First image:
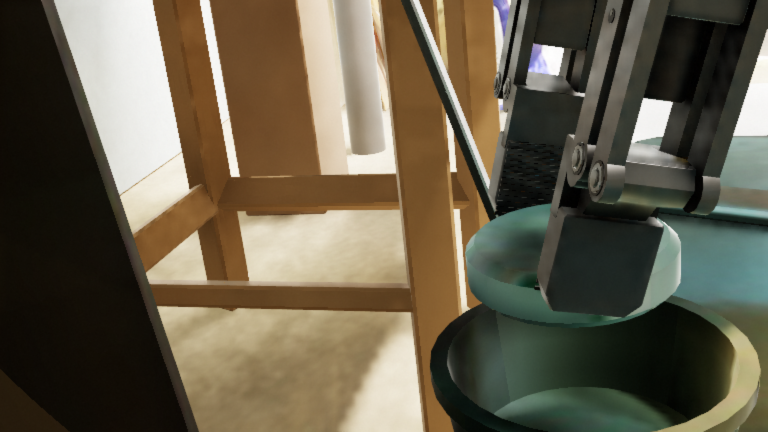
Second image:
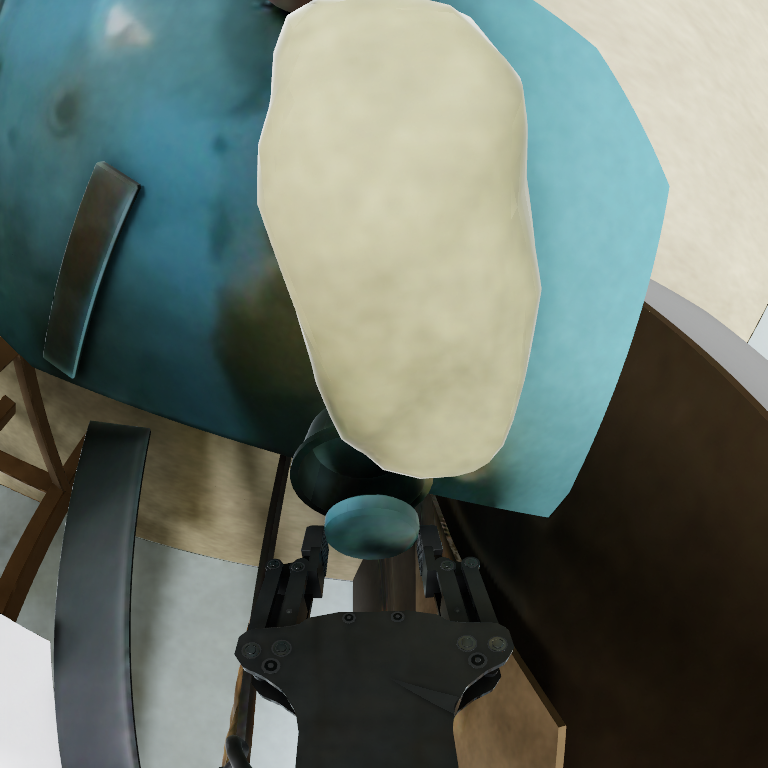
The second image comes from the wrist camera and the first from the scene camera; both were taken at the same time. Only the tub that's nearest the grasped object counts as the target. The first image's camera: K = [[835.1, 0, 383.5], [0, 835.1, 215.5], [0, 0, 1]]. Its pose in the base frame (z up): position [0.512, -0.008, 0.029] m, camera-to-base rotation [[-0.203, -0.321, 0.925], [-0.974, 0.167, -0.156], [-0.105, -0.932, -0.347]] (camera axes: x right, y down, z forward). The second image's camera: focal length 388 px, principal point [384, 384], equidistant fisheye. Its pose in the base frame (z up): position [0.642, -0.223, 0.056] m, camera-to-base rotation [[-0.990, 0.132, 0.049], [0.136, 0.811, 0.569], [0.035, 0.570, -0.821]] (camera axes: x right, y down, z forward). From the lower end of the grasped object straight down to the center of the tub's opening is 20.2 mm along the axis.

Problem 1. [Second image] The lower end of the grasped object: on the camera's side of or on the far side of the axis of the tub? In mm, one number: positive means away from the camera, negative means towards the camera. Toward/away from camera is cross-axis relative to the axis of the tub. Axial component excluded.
4.3
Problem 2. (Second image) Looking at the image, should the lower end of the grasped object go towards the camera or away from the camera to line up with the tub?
towards
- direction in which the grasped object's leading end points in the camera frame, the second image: [-0.03, -0.58, 0.81]
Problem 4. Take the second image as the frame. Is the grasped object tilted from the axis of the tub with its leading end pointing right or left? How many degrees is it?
0°
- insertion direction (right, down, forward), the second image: [-0.04, -0.57, 0.82]
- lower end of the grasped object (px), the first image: [571, 282]
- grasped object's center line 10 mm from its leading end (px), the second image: [372, 537]
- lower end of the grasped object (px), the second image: [371, 519]
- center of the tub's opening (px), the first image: [587, 351]
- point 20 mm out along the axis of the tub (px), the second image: [361, 514]
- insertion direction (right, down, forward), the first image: [0.10, 0.93, 0.35]
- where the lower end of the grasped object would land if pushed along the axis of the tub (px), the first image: [574, 365]
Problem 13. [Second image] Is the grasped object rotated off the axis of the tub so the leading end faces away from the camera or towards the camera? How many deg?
1° towards
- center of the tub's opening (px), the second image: [361, 481]
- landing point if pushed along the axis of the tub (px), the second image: [371, 487]
